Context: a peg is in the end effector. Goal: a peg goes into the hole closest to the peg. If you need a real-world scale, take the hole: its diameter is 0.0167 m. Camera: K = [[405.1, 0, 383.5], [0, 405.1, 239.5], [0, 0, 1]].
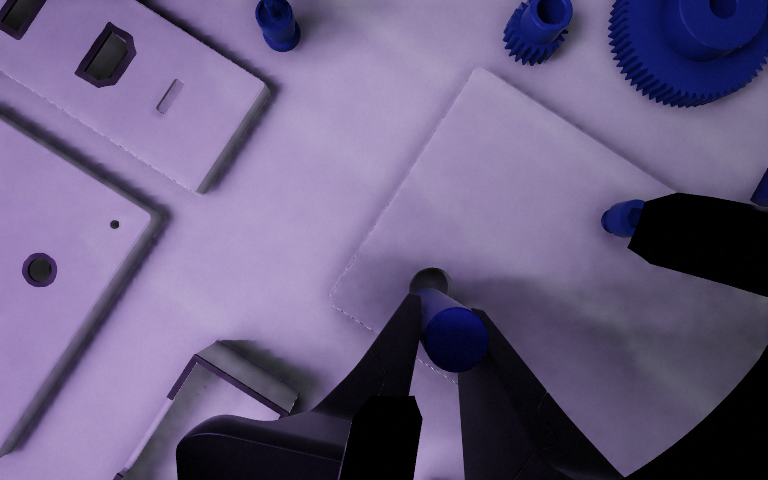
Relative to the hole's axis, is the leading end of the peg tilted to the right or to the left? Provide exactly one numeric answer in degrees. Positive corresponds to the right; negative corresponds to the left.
-1
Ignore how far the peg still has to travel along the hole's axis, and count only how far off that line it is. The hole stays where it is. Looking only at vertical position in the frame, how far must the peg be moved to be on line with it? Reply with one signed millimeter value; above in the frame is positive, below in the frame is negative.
+7 mm
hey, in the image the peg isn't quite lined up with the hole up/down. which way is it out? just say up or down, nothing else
down
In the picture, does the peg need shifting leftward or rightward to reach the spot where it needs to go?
It needs shifting rightward.
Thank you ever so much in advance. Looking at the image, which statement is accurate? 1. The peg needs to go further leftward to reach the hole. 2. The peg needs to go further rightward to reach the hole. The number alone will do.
2
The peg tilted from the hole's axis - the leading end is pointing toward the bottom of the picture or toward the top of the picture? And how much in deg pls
0°
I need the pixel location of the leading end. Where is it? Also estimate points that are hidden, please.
(427, 309)
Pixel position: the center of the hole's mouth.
(432, 290)
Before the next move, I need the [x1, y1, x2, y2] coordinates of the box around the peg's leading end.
[405, 287, 449, 331]
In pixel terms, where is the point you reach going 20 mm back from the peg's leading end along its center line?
(436, 319)
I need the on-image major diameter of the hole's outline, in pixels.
46
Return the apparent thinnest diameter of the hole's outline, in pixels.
45
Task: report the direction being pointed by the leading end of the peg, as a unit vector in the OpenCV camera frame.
[-0.04, 0.02, 1.00]
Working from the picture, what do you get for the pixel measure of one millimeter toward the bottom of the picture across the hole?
2.7
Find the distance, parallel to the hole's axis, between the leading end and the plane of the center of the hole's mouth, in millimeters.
Unclear when looking along the axis: roughly 0 to 7 mm. A side view would help.
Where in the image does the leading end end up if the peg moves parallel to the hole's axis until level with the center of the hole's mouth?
(427, 308)
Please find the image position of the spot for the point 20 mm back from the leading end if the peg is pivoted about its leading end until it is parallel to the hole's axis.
(436, 319)
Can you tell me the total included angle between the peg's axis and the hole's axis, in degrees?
1
